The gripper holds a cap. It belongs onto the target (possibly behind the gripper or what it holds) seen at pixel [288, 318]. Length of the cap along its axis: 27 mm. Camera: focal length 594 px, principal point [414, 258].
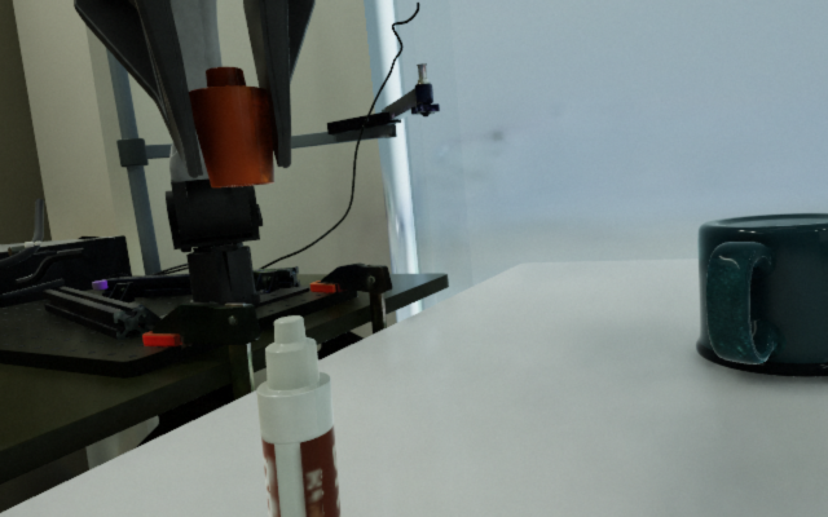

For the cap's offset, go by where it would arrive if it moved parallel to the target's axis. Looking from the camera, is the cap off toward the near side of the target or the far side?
Far side

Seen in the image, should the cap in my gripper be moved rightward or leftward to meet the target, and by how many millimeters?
Rightward, 6.5 mm

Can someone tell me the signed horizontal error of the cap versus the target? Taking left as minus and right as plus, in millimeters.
-6.5 mm
